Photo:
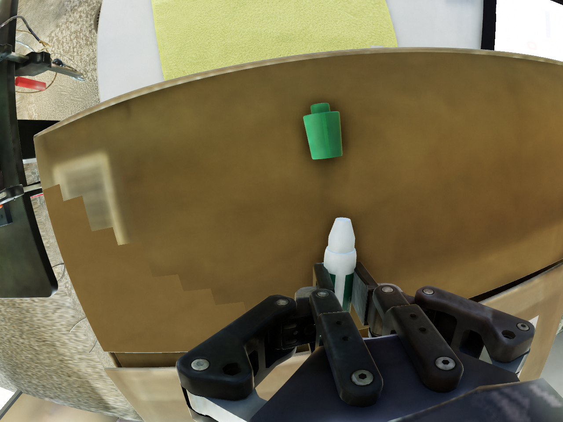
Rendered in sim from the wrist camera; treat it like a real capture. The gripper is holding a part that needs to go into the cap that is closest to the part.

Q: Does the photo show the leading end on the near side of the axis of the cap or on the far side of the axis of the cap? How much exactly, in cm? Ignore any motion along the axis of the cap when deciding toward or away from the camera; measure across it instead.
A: Unclear from this view: probably between 1.7 cm to the near side and 1.3 cm to the far side. A closer look or another angle would help.
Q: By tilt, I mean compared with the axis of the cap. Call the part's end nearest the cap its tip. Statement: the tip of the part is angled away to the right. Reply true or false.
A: true
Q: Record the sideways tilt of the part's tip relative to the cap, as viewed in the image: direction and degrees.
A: Right, 9°
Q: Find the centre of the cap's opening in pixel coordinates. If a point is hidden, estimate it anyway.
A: (327, 157)
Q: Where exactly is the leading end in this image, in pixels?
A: (343, 219)
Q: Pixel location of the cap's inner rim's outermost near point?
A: (327, 158)
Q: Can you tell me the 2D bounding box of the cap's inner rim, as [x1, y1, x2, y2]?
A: [313, 155, 341, 159]
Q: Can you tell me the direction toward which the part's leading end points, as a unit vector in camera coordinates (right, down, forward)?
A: [0.01, -0.97, -0.23]
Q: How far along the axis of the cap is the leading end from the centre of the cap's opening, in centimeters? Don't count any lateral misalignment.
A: 3.3 cm
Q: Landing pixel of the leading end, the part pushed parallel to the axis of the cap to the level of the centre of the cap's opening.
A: (335, 156)
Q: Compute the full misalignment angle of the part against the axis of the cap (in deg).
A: 9
